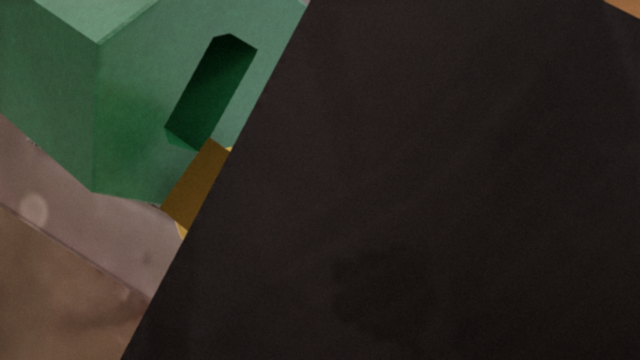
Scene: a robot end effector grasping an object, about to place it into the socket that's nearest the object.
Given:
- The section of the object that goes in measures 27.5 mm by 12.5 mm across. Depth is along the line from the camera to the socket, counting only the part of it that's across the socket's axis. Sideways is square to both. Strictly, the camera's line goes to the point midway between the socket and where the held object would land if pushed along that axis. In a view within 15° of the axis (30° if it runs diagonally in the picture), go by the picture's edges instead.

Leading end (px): (197,179)
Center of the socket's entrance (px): (209,93)
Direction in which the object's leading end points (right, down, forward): [-0.72, -0.48, 0.51]
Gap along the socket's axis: 12 mm
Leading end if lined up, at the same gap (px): (238,112)
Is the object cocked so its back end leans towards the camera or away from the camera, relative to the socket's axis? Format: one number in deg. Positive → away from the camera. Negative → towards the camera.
-2
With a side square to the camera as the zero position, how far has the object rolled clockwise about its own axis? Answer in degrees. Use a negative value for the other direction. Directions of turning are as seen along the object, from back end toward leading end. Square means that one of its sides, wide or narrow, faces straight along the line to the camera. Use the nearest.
-5
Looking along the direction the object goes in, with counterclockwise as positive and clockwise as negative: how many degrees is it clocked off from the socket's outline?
-9°
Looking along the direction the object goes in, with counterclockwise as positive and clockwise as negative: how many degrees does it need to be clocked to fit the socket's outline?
9°
